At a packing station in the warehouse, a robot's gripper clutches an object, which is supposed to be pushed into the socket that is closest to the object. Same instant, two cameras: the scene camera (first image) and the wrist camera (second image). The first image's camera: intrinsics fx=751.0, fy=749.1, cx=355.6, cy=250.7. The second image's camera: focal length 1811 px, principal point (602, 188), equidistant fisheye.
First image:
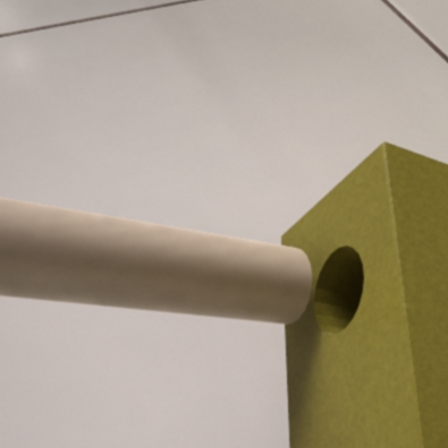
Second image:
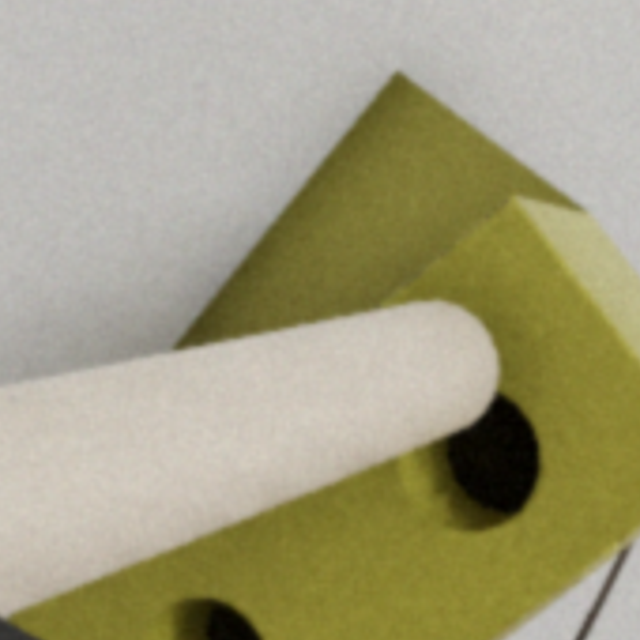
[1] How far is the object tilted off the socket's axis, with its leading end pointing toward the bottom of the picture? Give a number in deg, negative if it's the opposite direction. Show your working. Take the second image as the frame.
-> Leading end at (434, 367)
50 mm back along its center line: (242, 426)
If it were straight, that would be at (270, 381)
The difference has a component of 39.1 px toward the bottom of the picture
At about 11.03 px/mm, that's 39.1 / 11.03 = 3.5 mm
Its tail end leans asin(3.5 / 50) = 4° that way, so its leading end points toward the top of the picture
Final answer: -4

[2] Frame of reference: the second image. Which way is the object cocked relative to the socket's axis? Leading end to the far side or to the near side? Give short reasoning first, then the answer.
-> If it were straight, the object would be seen about 17° from end-on
It's seen about 22° from end-on
Its tail end leans 22 - 17 = 5° to the far side, so its leading end points to the near side
Final answer: Near side

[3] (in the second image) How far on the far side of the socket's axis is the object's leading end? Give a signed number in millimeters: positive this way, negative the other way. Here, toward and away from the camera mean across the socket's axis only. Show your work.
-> The second image: leading end at (434, 367), socket at (468, 458)
The first image: leading end at (290, 285), socket at (337, 289)
Let g be the gap along the axis, d the offset away from the second image's camera, and s the offset downward in the second image
s ≈ -11.3 mm
In the second image it looks 0.9 mm out along the axis: 0.29 g + 0.95 d + 0.09 s = 0.9
In the first image it looks 9.6 mm out along the axis: 0.86 g - 0.03 d - 0.52 s = 9.6
Solving: g = 4.4 mm, d = 0.7 mm
Final answer: +0.7
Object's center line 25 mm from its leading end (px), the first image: (175, 270)
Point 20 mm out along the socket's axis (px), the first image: (245, 269)
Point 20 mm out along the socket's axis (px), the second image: (416, 472)
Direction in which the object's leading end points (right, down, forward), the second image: [0.26, -0.02, 0.96]
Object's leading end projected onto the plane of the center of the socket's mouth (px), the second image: (446, 366)
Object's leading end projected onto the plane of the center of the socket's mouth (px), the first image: (309, 289)
